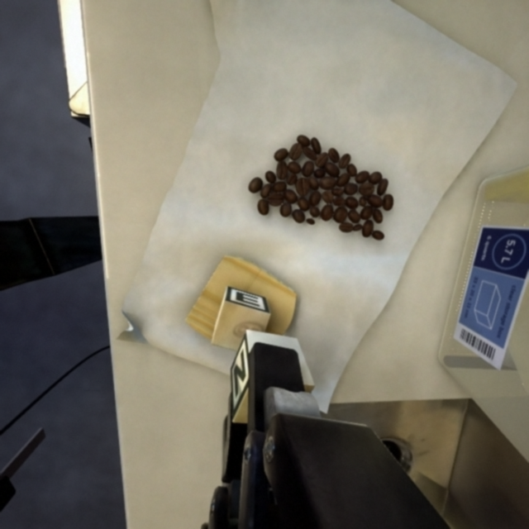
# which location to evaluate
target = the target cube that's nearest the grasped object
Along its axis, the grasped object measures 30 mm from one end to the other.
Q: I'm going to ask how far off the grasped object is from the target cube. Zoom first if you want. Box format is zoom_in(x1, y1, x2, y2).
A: zoom_in(180, 270, 360, 450)
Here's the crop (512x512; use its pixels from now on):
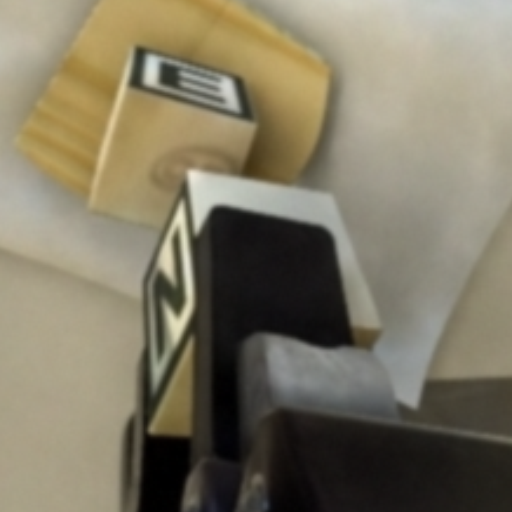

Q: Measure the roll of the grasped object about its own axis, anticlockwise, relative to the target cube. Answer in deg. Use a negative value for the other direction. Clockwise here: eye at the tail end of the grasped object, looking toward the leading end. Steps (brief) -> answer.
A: Across its leading end, its midline runs from (163, 226) to (304, 247)
Matched to the target cube, that would run from (163, 226) to (304, 248)
So it's rolled about 0°
So: 0

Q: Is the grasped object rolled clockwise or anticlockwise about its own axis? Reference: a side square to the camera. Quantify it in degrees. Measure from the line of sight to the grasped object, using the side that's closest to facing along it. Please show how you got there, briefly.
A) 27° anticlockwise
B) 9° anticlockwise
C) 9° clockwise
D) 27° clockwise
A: Across its leading end, its midline runs from (163, 226) to (304, 247)
Square to the camera, that would run from (161, 253) to (310, 221)
So it's rolled about 27° clockwise
So: D

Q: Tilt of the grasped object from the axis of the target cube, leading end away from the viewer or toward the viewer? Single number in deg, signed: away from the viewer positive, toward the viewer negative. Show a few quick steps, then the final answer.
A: Leading end at (236, 237)
10 mm back along its center line: (244, 279)
If it were straight, that would be at (241, 267)
The difference has a component of 13.3 px away from the viewer
At about 4.93 px/mm, that's 13.3 / 4.93 = 2.7 mm
Its tail end leans asin(2.7 / 10) = 16° that way, so its leading end points toward the viewer
So: -16

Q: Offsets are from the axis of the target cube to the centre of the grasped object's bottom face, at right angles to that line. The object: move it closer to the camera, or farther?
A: Closer

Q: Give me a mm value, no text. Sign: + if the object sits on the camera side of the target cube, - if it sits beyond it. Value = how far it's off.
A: -8.8

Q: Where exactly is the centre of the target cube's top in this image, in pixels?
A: (172, 169)

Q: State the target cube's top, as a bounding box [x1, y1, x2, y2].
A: [84, 86, 260, 247]

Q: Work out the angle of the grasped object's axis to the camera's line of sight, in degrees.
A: 47°

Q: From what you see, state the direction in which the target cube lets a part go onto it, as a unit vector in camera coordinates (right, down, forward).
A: [-0.09, -0.20, 0.98]

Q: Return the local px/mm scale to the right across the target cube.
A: 4.8

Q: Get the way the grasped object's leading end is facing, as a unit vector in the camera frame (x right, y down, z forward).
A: [-0.15, -0.45, 0.88]

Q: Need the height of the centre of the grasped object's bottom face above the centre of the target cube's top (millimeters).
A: 14.2 mm

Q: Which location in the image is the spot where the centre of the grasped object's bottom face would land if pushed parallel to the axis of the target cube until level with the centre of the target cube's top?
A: (230, 201)
